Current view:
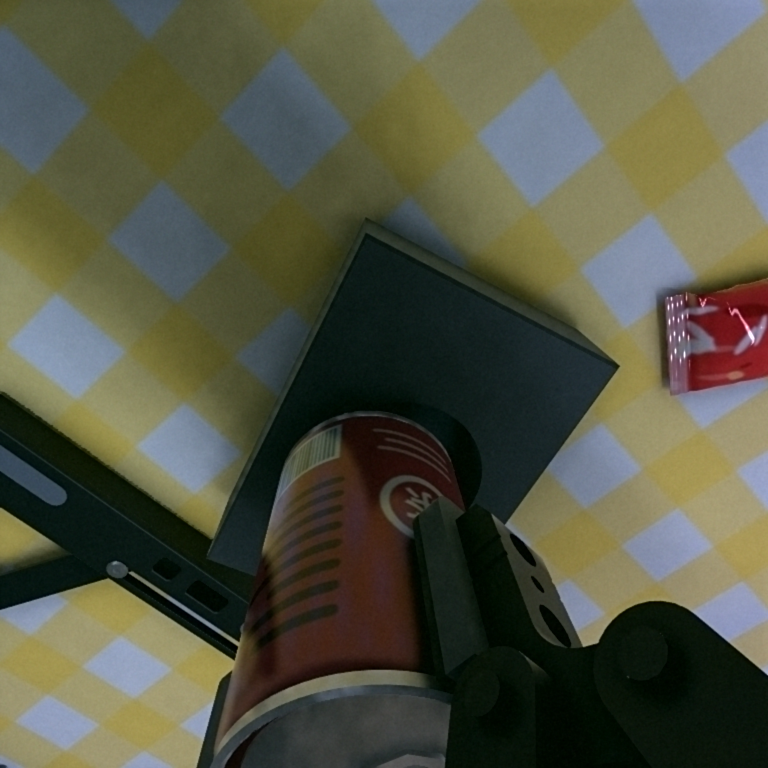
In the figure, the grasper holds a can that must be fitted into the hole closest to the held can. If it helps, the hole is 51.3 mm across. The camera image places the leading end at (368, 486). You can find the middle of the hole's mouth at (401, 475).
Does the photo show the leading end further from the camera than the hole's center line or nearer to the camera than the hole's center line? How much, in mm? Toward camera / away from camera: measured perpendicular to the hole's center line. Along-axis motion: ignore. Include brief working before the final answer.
Leading end at (368, 486), hole at (401, 475)
Gap along the axis ≈ 12.4 mm
Pushed straight in, it lands at (368, 463)
Its miss has a component of 14.2 px nearer to the camera
Scale that way ≈ 2.72 px/mm
Offset = 14.2 / 2.72 = 5.2 mm
Final answer: 5.2 mm nearer
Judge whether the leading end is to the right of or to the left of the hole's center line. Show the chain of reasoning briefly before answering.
Leading end at (368, 486), hole at (401, 475)
Gap along the axis ≈ 12.4 mm
Pushed straight in, it lands at (368, 463)
Its miss has a component of 32.4 px to the left
Scale that way ≈ 3.18 px/mm
Offset = 32.4 / 3.18 = 10.2 mm
Final answer: left
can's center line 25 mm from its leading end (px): (369, 542)
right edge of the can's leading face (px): (453, 480)
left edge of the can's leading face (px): (282, 492)
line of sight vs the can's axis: 33°
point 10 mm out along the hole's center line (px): (403, 494)
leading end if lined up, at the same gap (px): (403, 498)
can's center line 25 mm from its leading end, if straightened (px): (369, 542)
